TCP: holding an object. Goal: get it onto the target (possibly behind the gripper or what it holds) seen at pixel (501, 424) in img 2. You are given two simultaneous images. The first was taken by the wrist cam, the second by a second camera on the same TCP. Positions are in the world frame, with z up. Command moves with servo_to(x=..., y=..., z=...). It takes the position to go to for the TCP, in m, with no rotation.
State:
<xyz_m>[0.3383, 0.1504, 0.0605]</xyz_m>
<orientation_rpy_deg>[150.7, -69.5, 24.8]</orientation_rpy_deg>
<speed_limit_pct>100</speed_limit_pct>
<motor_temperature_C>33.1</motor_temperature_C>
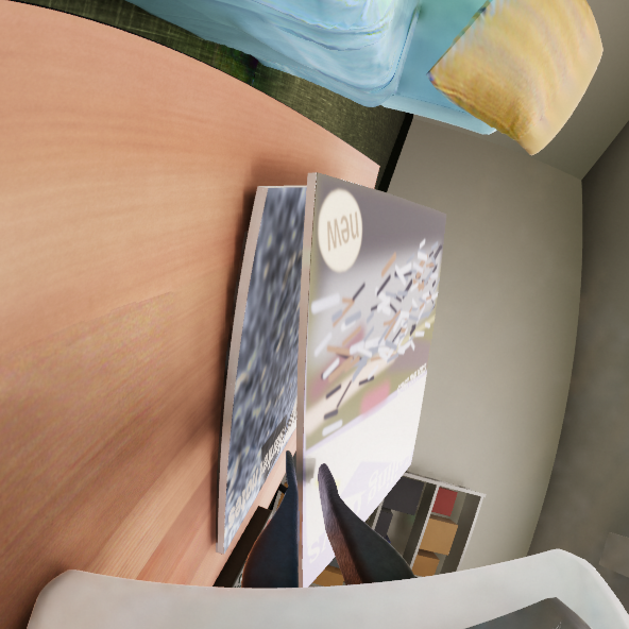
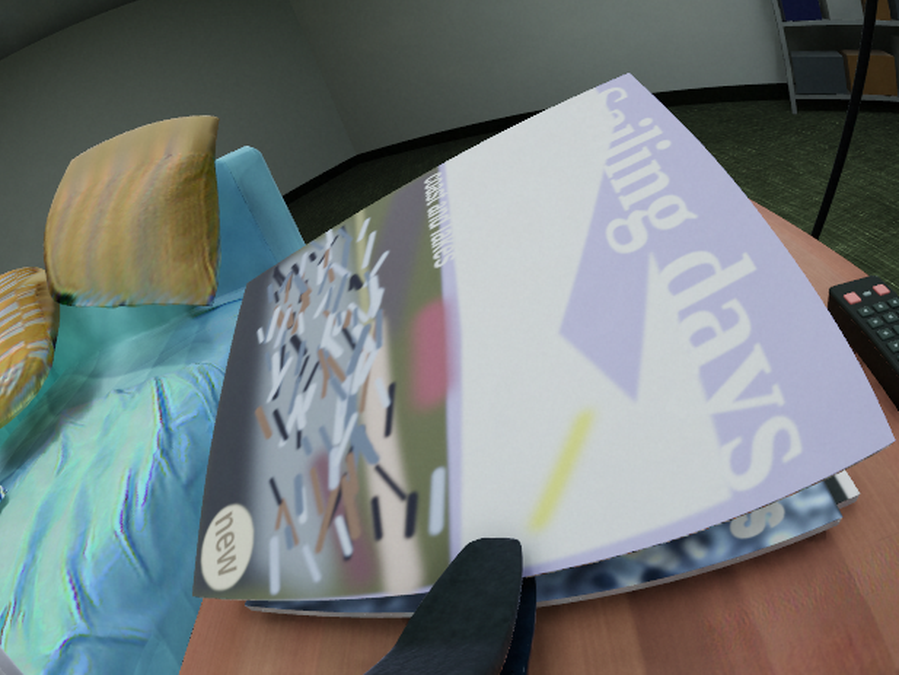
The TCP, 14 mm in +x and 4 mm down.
servo_to(x=0.3523, y=0.1504, z=0.0565)
